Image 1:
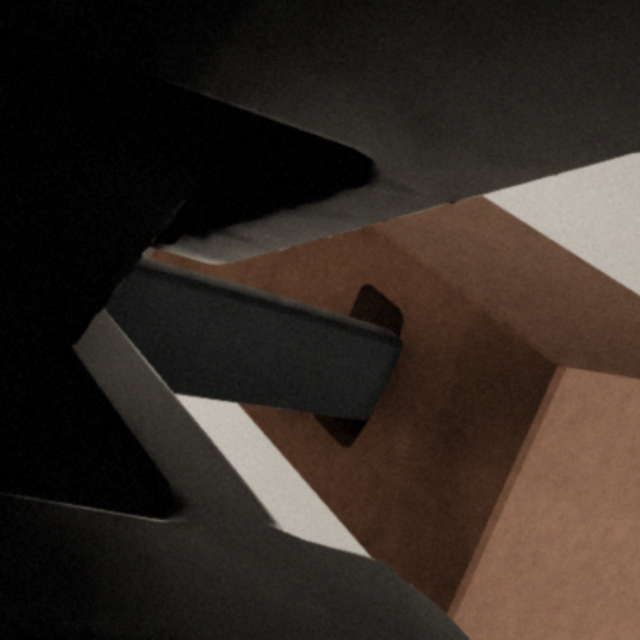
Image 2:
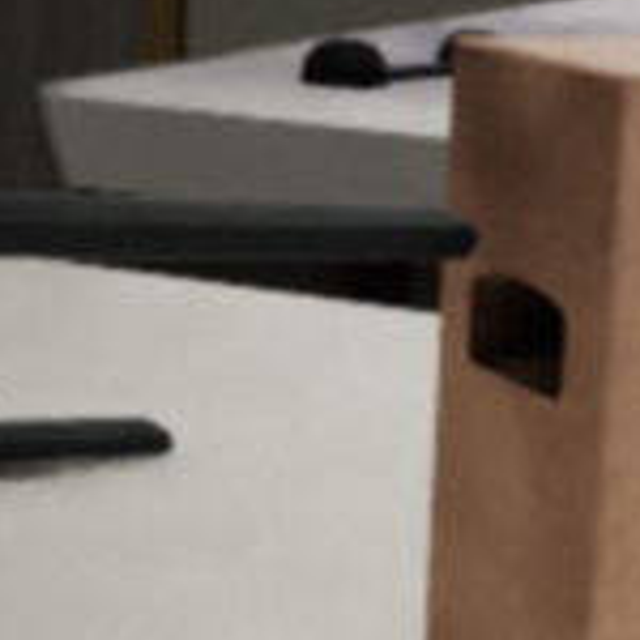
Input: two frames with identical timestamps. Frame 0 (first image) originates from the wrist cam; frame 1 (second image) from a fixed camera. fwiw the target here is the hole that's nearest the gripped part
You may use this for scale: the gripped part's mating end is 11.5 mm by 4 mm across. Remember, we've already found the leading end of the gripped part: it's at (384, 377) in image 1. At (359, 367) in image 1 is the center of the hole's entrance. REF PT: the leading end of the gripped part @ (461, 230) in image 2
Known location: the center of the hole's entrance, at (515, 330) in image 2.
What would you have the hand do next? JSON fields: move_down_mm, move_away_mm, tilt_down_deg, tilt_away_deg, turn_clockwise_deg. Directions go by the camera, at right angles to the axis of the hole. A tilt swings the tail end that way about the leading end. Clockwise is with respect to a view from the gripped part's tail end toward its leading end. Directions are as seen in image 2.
{"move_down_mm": 9.5, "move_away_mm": -1.3, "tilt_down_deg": 4, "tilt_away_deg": -3, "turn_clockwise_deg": -1}
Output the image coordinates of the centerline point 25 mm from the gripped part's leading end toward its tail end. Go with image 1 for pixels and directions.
(193, 336)
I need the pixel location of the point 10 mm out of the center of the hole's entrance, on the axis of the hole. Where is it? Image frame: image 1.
(286, 356)
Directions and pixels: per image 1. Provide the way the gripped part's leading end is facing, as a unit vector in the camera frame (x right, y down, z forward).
[0.82, 0.26, 0.52]
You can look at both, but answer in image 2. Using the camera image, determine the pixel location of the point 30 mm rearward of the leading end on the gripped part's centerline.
(141, 222)
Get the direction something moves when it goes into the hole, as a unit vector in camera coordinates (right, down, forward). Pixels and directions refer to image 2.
[0.84, -0.07, 0.53]
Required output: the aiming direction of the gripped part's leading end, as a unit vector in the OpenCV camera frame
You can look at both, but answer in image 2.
[0.88, 0.00, 0.48]
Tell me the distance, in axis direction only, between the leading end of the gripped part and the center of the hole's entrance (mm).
4.3 mm
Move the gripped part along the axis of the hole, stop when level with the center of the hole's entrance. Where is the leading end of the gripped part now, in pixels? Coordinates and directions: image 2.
(502, 228)
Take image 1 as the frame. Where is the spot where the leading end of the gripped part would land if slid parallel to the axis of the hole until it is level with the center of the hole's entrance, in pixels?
(416, 381)
